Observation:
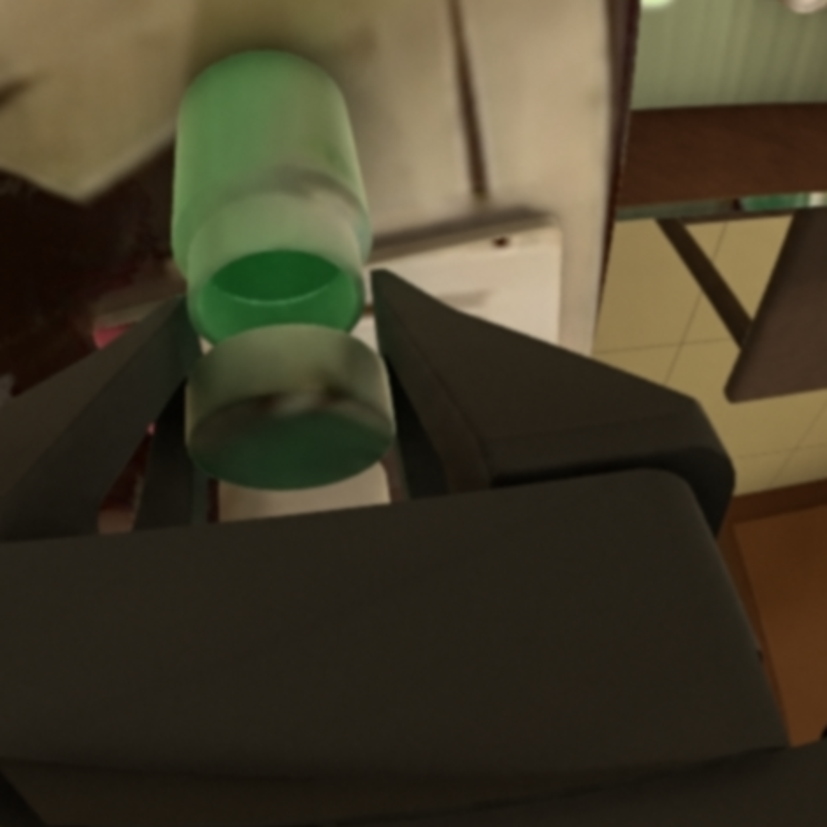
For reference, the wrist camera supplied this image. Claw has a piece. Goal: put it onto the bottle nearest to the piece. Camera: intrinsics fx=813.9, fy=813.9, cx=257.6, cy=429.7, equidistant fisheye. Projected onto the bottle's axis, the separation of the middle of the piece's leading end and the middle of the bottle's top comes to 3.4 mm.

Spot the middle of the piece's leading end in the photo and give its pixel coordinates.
(286, 382)
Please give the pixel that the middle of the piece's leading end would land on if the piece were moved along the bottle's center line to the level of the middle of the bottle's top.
(285, 364)
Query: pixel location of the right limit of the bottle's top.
(367, 302)
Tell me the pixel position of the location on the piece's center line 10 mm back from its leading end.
(291, 441)
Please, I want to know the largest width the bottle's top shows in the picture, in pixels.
180 px
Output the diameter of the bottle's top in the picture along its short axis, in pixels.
121 px
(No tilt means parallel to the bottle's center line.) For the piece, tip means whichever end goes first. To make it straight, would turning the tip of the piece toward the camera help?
No
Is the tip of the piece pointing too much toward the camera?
Yes
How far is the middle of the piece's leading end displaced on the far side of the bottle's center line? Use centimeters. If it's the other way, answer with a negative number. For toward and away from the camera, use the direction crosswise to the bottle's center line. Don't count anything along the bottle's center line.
1.25
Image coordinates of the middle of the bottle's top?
(277, 309)
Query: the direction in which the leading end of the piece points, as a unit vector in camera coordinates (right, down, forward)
[-0.04, -0.87, 0.50]
